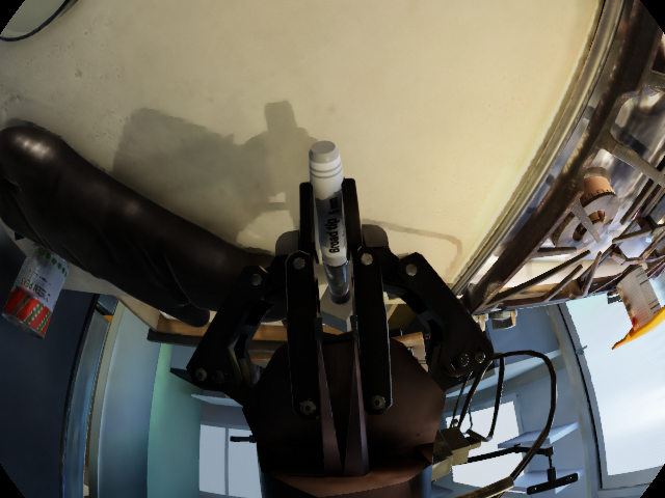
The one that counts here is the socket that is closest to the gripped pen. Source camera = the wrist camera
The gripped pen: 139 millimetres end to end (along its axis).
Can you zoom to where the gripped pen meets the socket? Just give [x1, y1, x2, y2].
[290, 240, 410, 360]
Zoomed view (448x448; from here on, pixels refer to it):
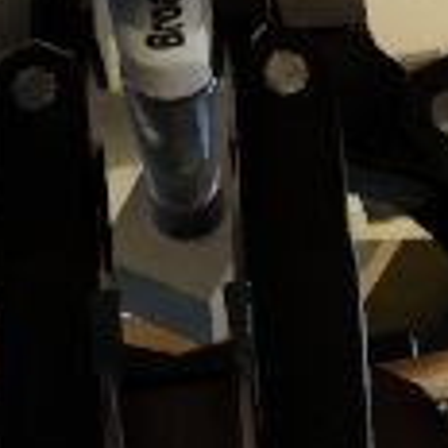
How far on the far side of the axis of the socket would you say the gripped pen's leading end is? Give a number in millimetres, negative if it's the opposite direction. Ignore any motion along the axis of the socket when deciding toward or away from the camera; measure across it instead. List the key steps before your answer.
Leading end at (183, 182), socket at (187, 205)
Gap along the axis ≈ 25.6 mm
Pushed straight in, it lands at (190, 232)
Its miss has a component of 27.3 px towards the camera
Scale that way ≈ 3.51 px/mm
Offset = 27.3 / 3.51 = 7.8 mm
Answer: -7.8
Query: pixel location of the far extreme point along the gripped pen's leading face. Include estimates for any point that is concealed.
(179, 152)
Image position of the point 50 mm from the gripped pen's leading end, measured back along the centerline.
(169, 62)
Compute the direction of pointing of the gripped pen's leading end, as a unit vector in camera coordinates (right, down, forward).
[0.07, 0.57, 0.82]
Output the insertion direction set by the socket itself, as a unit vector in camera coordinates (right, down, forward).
[0.08, 0.61, 0.79]
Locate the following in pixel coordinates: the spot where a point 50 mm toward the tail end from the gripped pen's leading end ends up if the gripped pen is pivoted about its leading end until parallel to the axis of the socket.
(166, 51)
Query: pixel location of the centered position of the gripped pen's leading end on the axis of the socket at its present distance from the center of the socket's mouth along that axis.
(180, 153)
